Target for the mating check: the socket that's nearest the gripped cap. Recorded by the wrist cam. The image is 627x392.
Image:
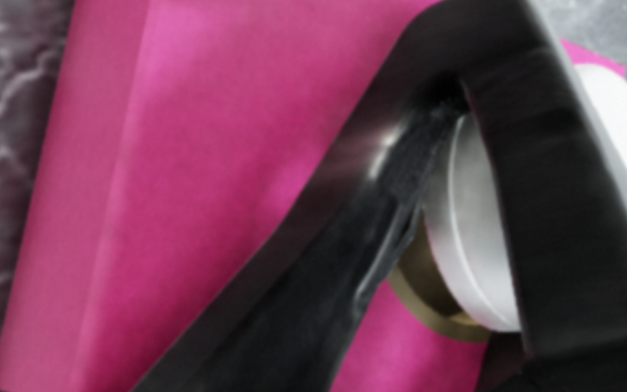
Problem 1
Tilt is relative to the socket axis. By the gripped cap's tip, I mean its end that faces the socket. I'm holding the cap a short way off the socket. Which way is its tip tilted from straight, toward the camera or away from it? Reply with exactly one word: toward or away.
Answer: toward

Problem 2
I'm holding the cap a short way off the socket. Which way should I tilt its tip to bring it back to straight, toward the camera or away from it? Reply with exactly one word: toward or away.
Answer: away

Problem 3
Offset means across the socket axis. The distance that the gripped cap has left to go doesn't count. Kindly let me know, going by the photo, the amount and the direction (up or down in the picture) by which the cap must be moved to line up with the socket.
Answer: Up, 1 mm

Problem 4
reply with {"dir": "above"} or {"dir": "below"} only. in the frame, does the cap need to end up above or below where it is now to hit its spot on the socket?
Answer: {"dir": "above"}

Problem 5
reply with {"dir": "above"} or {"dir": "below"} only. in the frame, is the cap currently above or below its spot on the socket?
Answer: {"dir": "below"}

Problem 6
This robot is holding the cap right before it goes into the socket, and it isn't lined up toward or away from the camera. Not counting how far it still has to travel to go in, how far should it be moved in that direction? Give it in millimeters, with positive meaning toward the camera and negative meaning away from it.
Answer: -7 mm

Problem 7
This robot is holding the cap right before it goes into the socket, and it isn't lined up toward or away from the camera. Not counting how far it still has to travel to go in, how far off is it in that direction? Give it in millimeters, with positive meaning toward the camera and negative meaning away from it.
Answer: +7 mm

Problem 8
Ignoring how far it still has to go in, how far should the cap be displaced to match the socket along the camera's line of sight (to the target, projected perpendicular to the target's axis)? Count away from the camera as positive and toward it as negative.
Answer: +7 mm

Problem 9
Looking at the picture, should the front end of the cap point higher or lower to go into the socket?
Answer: higher
